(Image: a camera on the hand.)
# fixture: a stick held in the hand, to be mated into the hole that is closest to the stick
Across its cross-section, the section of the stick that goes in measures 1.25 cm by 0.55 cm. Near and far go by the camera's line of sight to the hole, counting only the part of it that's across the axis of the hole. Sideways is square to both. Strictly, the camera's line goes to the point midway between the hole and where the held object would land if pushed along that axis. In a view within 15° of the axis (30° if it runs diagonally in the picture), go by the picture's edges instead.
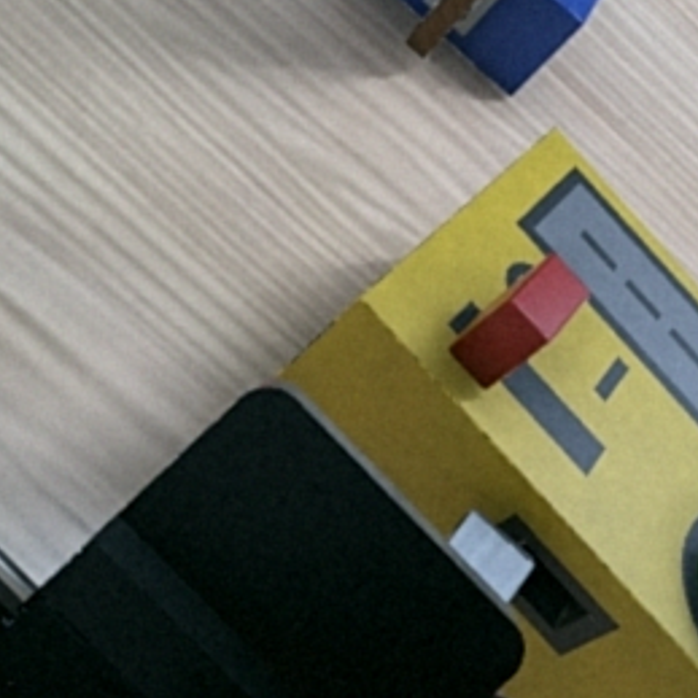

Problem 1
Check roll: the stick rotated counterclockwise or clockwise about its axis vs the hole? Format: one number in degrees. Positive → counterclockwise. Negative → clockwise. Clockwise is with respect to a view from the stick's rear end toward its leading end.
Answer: 8.4
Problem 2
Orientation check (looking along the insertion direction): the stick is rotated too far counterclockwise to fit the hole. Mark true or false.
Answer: True
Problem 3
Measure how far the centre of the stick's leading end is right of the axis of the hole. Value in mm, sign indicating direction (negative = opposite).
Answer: -9
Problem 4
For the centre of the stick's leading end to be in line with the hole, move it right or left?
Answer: Right
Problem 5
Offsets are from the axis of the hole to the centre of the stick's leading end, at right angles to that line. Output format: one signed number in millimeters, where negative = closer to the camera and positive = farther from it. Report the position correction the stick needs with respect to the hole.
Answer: 8
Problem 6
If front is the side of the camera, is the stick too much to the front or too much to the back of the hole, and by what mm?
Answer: Too much to the front, 8 mm.
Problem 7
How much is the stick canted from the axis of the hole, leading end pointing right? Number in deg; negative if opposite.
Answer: 0.5
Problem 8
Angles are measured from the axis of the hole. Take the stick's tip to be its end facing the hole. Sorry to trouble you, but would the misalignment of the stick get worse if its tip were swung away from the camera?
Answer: No
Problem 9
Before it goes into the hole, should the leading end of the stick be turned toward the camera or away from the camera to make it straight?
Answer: away
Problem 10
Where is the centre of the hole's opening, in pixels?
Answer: (538, 586)
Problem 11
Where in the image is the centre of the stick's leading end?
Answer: (499, 537)
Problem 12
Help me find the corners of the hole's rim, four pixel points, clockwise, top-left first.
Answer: (492, 560), (521, 543), (585, 612), (554, 628)
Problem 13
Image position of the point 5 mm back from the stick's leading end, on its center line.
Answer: (482, 561)
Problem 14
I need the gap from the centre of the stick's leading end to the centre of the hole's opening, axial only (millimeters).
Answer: 3
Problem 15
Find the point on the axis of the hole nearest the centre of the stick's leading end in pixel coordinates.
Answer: (529, 599)
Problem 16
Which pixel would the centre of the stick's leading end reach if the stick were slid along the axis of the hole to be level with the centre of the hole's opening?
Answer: (509, 525)
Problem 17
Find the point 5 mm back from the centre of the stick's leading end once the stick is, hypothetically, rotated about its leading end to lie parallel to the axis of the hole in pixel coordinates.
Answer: (484, 558)
